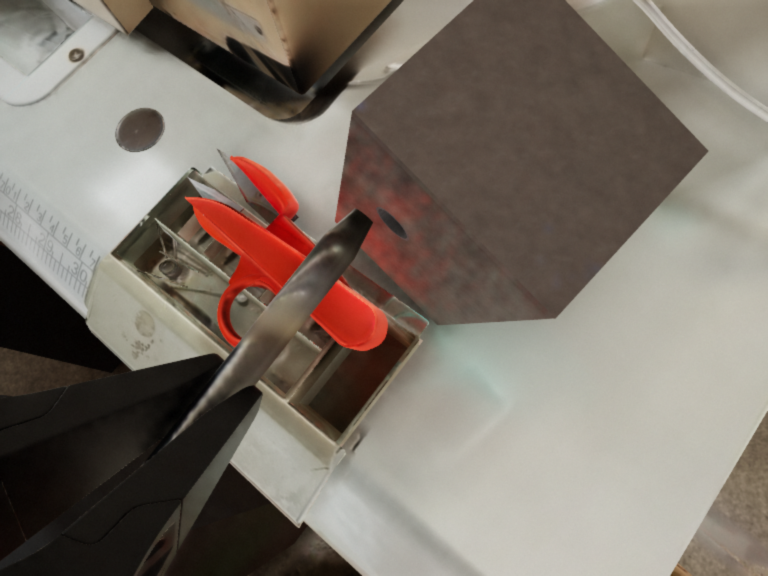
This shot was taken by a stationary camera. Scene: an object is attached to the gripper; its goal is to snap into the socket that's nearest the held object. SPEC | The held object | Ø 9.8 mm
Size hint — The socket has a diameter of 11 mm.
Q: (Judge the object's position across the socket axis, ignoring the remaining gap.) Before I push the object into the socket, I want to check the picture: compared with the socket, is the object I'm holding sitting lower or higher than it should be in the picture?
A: higher
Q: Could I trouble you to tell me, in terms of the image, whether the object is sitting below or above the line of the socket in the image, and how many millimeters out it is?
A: Above, 6.9 mm
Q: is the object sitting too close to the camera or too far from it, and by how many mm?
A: too close to the camera, 7.2 mm
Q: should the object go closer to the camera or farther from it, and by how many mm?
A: farther from the camera, 7.2 mm
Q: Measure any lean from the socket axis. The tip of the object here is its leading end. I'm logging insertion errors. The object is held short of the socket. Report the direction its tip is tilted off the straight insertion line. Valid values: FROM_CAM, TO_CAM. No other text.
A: TO_CAM
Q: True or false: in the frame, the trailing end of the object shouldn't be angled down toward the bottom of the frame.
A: True
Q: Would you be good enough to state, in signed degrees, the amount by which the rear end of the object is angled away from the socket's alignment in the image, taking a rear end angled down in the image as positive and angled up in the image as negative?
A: +8°
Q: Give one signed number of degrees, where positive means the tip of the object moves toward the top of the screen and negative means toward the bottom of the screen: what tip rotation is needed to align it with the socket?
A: -8
